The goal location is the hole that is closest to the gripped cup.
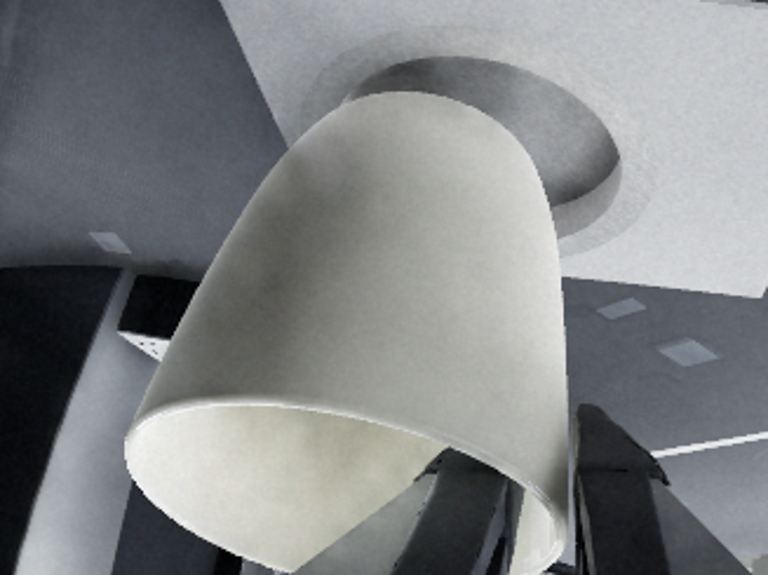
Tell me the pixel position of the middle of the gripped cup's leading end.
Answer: [418, 189]

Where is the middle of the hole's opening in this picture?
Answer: [474, 165]

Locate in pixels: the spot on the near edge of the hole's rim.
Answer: [506, 63]

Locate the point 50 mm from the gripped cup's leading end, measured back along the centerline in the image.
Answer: [377, 353]

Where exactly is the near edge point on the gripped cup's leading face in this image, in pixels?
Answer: [440, 92]

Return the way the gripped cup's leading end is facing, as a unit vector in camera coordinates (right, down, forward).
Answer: [0.08, -0.82, 0.57]

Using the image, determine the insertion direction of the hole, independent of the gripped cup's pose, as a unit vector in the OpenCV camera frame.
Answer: [0.15, -0.91, 0.39]

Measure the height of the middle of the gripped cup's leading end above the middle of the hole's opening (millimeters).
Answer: 7 mm

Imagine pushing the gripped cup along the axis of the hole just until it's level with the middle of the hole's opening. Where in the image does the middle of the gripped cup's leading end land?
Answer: [424, 169]

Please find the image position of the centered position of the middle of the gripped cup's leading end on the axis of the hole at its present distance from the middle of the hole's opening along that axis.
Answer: [469, 186]

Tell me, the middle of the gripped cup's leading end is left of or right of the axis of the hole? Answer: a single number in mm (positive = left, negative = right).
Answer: 12

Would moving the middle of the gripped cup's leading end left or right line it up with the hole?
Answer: Right

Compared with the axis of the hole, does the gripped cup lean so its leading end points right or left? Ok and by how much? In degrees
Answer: Left, 0.8°

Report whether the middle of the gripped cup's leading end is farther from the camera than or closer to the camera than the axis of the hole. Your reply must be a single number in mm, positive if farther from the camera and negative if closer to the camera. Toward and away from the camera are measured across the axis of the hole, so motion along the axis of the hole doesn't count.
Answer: 6

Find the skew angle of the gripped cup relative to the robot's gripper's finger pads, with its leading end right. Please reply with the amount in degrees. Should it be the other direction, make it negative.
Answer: 1.0

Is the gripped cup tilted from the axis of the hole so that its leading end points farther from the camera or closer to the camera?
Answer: Farther
